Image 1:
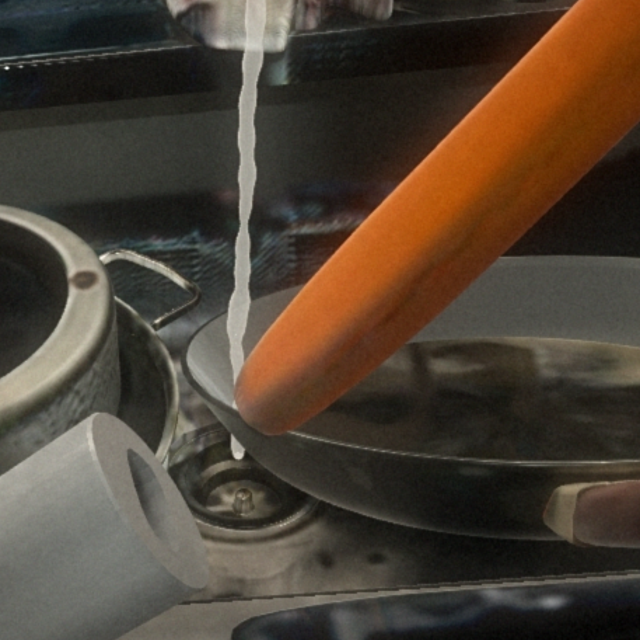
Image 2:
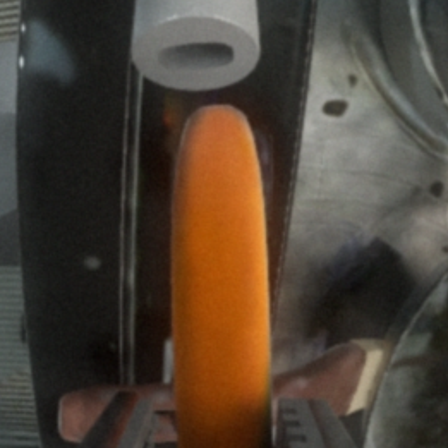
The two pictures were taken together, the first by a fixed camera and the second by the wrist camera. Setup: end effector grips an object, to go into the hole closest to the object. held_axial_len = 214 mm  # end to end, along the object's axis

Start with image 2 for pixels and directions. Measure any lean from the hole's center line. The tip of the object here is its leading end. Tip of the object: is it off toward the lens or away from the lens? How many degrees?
Away from the lens, 16°
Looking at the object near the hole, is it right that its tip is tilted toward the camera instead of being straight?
No
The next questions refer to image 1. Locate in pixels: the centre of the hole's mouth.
[152, 498]
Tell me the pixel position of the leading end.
[249, 415]
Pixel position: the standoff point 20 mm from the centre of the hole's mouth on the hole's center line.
[272, 425]
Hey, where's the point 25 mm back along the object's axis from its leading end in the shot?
[381, 283]
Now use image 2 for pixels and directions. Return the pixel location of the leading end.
[216, 113]
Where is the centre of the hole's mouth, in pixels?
[195, 56]
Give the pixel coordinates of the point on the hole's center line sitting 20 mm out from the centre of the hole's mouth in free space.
[195, 122]
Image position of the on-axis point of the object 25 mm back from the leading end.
[219, 194]
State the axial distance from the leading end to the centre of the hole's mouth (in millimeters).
17.5
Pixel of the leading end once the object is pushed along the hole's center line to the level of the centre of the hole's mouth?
[215, 56]
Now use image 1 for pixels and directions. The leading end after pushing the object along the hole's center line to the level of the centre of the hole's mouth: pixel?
[148, 478]
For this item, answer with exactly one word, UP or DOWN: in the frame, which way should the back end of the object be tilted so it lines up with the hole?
DOWN
